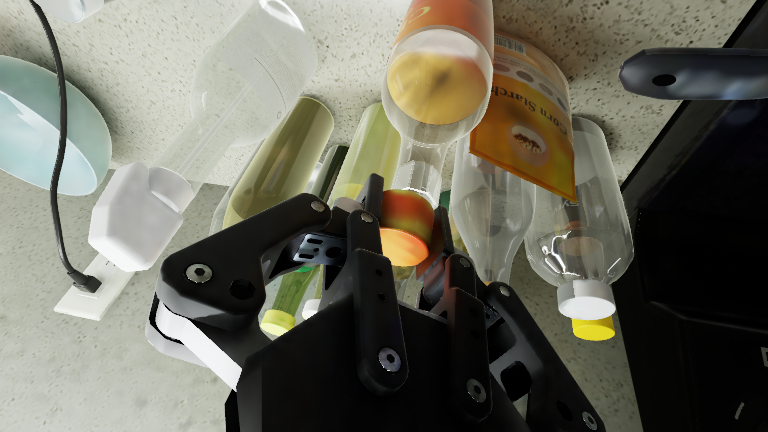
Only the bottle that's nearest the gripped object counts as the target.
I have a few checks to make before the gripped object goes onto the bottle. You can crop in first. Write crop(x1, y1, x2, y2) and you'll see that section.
crop(350, 150, 470, 270)
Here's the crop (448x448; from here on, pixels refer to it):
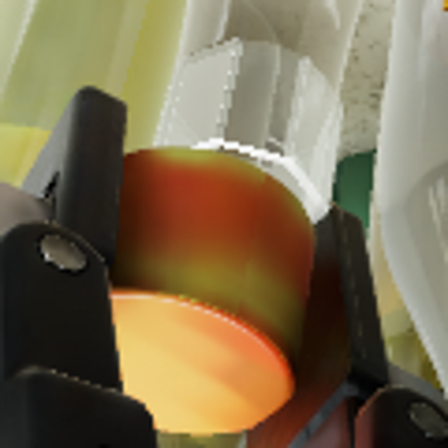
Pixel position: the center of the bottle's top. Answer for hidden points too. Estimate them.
[231, 205]
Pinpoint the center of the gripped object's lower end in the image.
[197, 222]
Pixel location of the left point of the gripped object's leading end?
[82, 196]
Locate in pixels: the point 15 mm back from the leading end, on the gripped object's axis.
[175, 317]
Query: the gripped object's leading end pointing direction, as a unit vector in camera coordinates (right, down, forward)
[0.22, -0.78, 0.58]
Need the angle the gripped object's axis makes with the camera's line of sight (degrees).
53
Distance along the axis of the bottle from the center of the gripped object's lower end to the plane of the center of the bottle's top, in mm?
5 mm
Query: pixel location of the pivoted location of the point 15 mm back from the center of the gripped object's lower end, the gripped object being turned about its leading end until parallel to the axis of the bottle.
[177, 314]
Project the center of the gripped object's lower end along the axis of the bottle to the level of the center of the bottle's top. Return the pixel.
[204, 191]
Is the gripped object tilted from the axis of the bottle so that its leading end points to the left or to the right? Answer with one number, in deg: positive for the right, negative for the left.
1
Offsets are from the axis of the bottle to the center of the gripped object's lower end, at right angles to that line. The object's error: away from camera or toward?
Toward the camera.
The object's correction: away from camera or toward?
Away from the camera.
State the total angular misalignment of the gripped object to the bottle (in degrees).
2
